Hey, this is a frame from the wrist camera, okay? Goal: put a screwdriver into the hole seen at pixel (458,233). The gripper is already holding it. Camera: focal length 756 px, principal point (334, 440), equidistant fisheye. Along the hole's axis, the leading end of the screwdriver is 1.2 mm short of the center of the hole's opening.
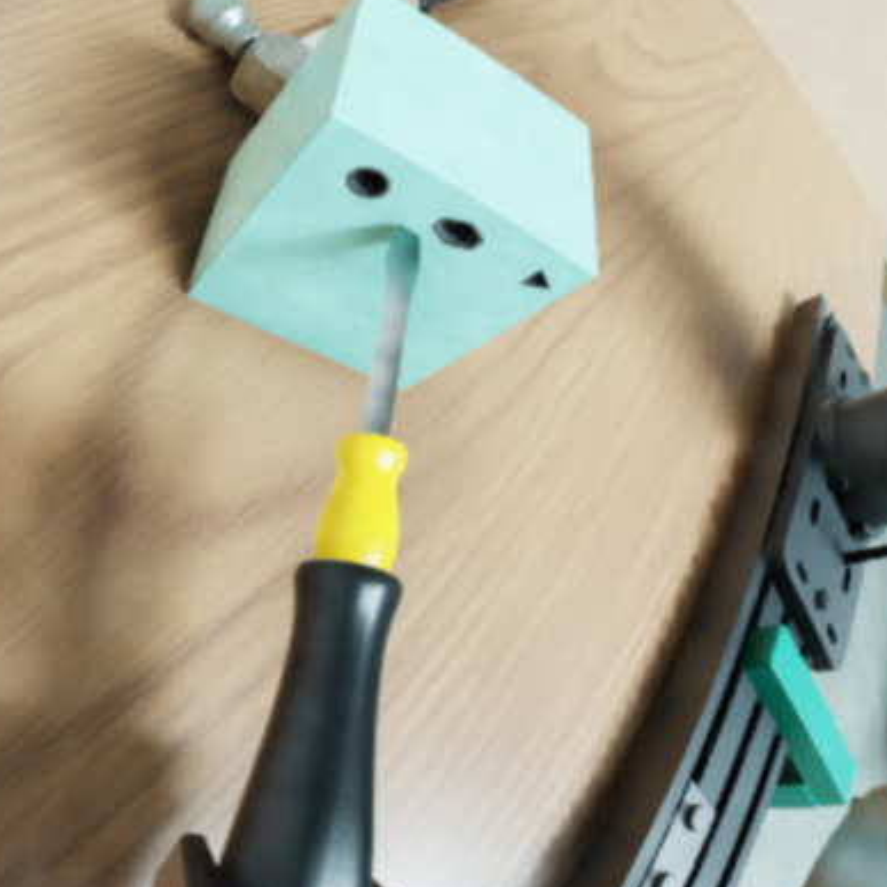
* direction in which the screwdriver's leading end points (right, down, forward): [0.18, -0.92, 0.35]
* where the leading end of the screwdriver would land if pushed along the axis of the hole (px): (409, 226)
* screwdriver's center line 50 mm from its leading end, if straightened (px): (374, 460)
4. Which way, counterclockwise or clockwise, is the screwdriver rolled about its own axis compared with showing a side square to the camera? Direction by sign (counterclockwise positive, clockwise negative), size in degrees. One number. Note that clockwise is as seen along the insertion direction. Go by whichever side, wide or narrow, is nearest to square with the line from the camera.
-34
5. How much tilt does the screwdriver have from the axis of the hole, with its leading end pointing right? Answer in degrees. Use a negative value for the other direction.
1
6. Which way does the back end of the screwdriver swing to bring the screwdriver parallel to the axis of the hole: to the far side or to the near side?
near side
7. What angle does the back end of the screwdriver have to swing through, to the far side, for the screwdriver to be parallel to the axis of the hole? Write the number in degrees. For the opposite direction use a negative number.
-4
